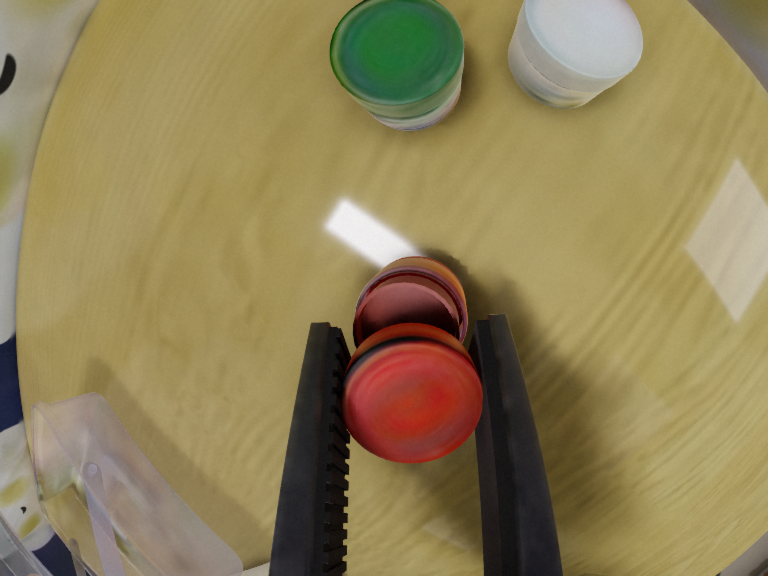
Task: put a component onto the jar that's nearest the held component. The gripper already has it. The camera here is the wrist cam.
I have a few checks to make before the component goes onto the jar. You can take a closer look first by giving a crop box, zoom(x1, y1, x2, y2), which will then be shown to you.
zoom(220, 246, 550, 576)
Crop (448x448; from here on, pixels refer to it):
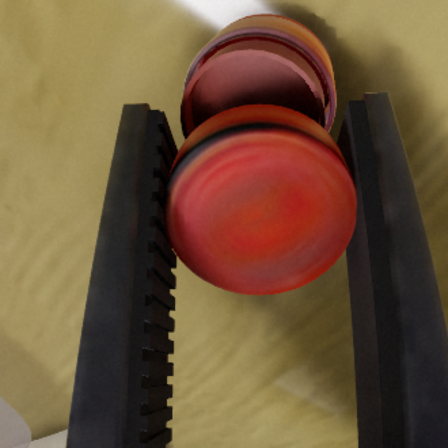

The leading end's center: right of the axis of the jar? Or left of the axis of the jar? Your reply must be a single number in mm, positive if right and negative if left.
+5

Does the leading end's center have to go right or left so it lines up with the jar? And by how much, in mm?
Left, 5 mm

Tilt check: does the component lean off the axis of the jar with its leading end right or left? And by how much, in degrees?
Left, 6.1°

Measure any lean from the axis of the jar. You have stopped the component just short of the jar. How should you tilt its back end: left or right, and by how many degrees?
Left, 6.1°

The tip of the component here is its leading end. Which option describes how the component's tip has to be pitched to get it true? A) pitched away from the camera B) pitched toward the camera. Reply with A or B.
B

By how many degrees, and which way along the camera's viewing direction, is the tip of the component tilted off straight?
5.9° away from the camera

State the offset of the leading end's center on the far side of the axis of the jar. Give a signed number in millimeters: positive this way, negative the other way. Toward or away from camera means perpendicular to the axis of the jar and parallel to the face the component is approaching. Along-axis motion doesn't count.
+11
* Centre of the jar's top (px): (251, 121)
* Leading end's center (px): (259, 189)
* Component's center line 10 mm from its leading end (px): (259, 213)
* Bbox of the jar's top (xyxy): [180, 49, 325, 186]
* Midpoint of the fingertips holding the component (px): (257, 134)
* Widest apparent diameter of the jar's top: 147 px
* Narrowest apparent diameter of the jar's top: 135 px
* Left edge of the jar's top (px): (181, 101)
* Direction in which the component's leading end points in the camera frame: [0.06, -0.16, 0.99]
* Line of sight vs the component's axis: 24.8°
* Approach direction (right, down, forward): [0.18, -0.23, 0.96]
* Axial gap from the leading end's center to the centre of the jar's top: 5 mm
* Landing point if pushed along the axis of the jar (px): (262, 177)
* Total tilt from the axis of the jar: 8.5°
